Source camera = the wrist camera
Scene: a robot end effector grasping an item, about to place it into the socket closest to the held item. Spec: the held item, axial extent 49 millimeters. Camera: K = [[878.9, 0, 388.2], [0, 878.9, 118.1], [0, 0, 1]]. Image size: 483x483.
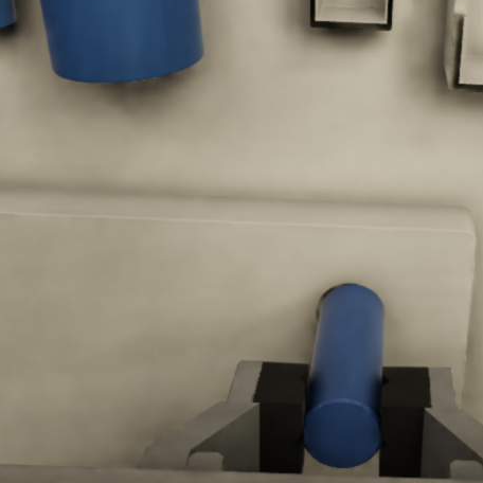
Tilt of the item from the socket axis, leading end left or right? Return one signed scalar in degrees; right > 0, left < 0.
0.5
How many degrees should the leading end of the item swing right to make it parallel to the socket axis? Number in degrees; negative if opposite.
-0.5
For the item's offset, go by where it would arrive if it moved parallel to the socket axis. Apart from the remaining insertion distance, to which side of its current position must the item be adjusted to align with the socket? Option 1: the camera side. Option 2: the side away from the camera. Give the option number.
2
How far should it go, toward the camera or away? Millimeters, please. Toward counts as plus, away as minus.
-3 mm
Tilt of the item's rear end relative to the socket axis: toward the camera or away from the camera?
Toward
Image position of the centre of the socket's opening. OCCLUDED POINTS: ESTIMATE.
[349, 313]
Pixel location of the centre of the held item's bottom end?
[352, 312]
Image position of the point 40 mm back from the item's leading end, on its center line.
[344, 407]
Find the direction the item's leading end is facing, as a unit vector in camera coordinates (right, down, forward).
[0.00, -0.28, 0.96]
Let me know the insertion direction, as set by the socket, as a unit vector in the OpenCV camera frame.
[0.00, -0.36, 0.93]
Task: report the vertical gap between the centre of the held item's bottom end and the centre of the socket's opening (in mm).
4 mm
